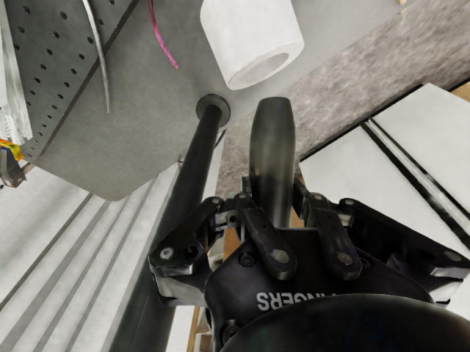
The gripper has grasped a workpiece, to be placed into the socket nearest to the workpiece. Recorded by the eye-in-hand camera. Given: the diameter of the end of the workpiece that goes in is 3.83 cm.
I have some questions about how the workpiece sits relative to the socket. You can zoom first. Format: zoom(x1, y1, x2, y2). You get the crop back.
zoom(170, 0, 420, 250)
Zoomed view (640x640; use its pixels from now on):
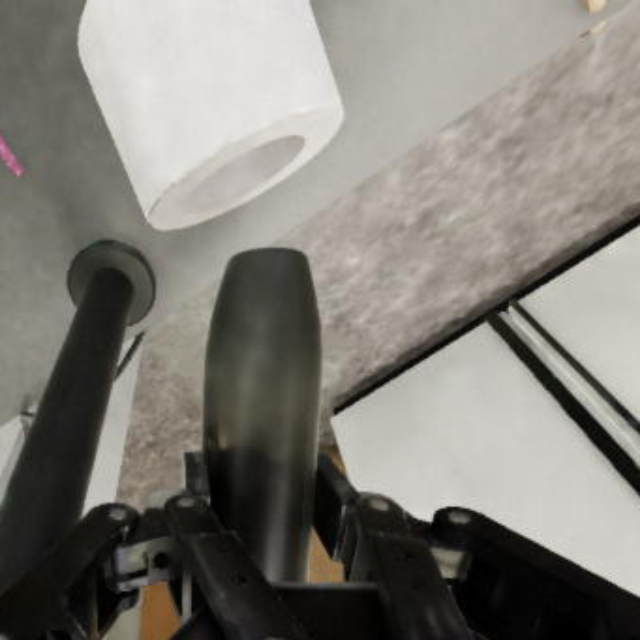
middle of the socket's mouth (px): [241, 178]
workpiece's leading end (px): [267, 255]
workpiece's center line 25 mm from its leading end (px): [263, 335]
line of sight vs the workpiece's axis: 76.9°
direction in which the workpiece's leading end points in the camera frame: [0.01, -0.98, -0.17]
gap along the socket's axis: 25.3 mm
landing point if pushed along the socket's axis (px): [237, 176]
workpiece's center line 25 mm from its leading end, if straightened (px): [294, 329]
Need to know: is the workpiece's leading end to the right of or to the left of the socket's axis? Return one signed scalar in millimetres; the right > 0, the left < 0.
-0.7
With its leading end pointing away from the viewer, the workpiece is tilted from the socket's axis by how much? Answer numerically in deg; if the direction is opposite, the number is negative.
8.1
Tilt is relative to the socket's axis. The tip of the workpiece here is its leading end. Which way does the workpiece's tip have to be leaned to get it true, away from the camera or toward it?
Toward
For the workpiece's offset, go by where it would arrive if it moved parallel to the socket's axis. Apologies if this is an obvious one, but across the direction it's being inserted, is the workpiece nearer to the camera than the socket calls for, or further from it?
nearer
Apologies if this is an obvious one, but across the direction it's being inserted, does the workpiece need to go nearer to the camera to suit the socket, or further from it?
further
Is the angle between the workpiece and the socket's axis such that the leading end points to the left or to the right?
right
